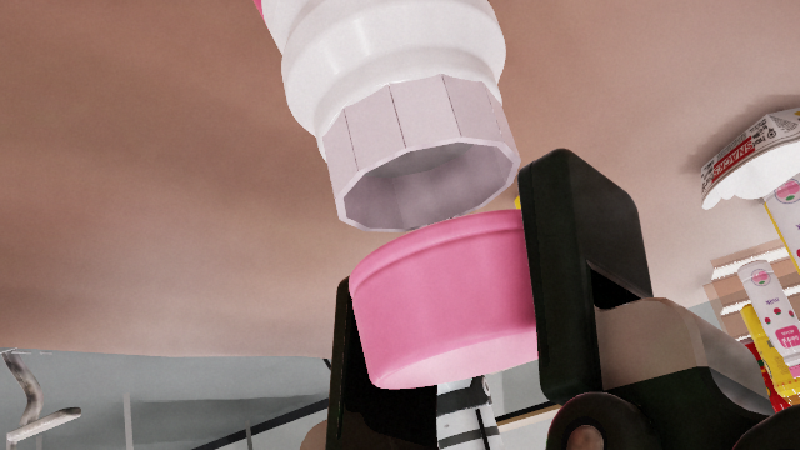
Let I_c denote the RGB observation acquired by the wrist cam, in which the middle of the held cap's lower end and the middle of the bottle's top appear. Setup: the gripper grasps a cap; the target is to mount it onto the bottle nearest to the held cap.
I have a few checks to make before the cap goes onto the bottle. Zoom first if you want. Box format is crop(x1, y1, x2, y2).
crop(230, 20, 610, 400)
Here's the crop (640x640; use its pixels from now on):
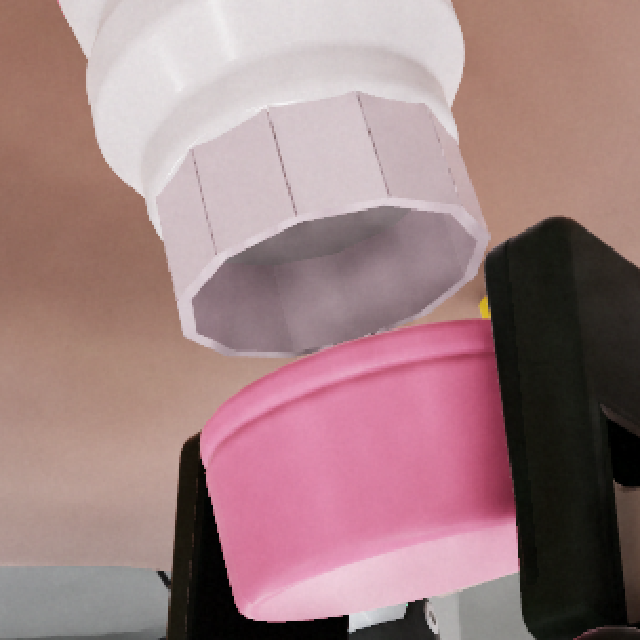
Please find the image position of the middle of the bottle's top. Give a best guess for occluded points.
[333, 287]
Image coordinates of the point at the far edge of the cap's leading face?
[392, 445]
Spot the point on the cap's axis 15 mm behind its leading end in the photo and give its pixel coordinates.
[418, 534]
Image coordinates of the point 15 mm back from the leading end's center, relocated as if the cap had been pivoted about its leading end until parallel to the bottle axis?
[419, 533]
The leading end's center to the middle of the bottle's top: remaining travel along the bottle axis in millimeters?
11.2 mm
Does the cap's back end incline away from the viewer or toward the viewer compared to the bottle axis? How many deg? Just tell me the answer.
Away, 0.8°
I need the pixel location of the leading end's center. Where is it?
[380, 398]
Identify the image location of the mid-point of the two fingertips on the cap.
[403, 367]
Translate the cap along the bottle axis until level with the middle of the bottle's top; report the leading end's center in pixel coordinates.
[353, 305]
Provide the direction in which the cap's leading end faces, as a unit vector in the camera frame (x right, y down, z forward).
[-0.22, -0.90, 0.38]
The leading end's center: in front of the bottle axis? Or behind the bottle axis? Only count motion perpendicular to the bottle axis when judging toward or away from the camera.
Behind
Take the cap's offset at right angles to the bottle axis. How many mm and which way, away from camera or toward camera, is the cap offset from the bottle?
6.0 mm away from the camera.
